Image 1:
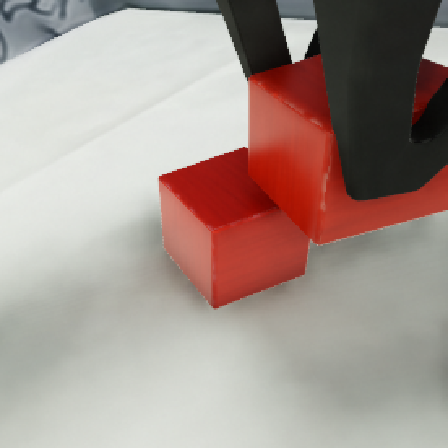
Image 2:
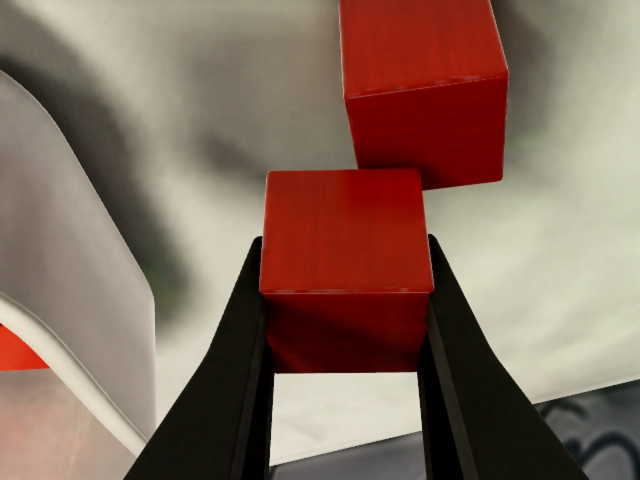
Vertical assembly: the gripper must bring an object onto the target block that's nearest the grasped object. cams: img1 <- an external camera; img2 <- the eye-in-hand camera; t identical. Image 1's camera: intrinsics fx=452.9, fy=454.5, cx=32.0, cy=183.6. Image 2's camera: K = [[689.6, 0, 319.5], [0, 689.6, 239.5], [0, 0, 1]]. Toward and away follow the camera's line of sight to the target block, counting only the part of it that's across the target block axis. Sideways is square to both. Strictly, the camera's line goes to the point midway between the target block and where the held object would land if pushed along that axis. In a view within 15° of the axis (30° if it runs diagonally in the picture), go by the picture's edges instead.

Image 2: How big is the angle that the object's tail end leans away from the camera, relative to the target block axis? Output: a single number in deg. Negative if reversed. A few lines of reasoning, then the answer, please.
If it were straight, the object would be seen about 52° from end-on
It's seen about 49° from end-on
Its tail end leans 52 - 49 = 3° nearer to the camera, so its leading end points further from the camera
Answer: -3
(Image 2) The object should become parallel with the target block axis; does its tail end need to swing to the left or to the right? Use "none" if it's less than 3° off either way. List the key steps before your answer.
Leading end at (342, 216)
30 mm back along its center line: (345, 332)
If it were straight, that would be at (348, 336)
The difference has a component of 1.8 px to the left
At about 5.06 px/mm, that's 1.8 / 5.06 = 0.4 mm
Its tail end leans asin(0.4 / 30) = 1° that way, so its leading end points to the right
Answer: none
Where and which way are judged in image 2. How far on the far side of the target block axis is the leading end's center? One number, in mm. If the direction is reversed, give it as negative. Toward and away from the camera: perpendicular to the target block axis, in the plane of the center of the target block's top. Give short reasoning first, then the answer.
Image 2: leading end at (342, 216), target block at (429, 143)
Image 1: leading end at (338, 190), target block at (231, 183)
Let g be the gap along the axis, d the offset away from image 2's camera, and s the offset to the right in image 2
s ≈ -19.8 mm
In image 2 it looks 12.8 mm out along the axis: 0.73 g + 0.68 d + 0.06 s = 12.8
In image 1 it looks 25.1 mm across the axis (right is positive): 0.84 d - 0.55 s = 25.1
Solving: g = 3.4 mm, d = 16.9 mm
Answer: 16.9
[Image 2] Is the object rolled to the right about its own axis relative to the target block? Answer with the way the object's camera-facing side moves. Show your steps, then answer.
Across its leading end, its midline runs from (272, 217) to (413, 215)
Matched to the target block, that would run from (273, 224) to (413, 208)
So it's rolled about 9° to the right
Answer: yes
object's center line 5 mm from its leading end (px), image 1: (341, 175)
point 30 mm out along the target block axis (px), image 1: (233, 87)
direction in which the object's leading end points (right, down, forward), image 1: [0.26, 0.79, 0.55]
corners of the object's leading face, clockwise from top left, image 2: (266, 167), (420, 165), (408, 258), (277, 260)
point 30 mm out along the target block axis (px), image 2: (448, 265)
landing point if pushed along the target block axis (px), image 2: (342, 205)
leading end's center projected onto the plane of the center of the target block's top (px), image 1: (337, 201)
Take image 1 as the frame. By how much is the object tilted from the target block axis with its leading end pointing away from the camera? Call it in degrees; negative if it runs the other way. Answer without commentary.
2
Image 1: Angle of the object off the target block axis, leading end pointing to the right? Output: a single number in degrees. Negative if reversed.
2
